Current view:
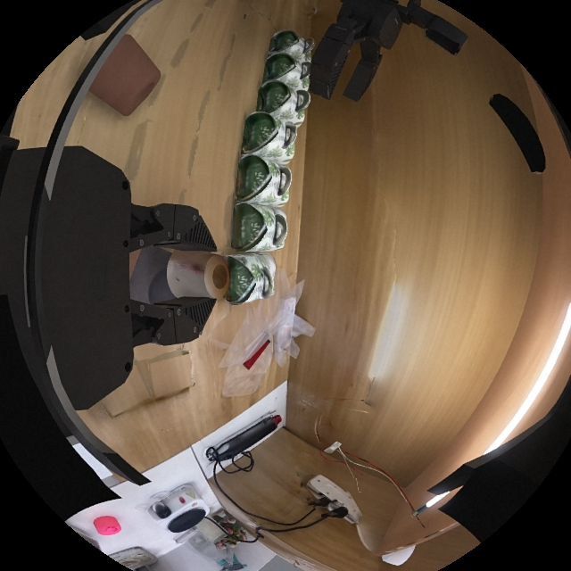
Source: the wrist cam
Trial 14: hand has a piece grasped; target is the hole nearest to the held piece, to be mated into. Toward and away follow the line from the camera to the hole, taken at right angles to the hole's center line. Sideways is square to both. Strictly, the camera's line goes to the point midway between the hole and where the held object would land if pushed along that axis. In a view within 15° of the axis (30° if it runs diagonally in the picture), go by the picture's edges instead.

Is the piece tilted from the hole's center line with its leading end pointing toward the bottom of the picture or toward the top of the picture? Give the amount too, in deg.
down, 17°

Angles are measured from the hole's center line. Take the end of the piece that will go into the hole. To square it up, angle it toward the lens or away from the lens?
Away from the lens
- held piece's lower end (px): (185, 273)
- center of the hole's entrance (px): (171, 292)
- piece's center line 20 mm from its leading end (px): (200, 272)
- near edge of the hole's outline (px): (151, 281)
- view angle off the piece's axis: 45°
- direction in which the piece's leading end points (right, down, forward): [-0.94, -0.03, 0.33]
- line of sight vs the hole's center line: 28°
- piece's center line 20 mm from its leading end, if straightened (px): (195, 277)
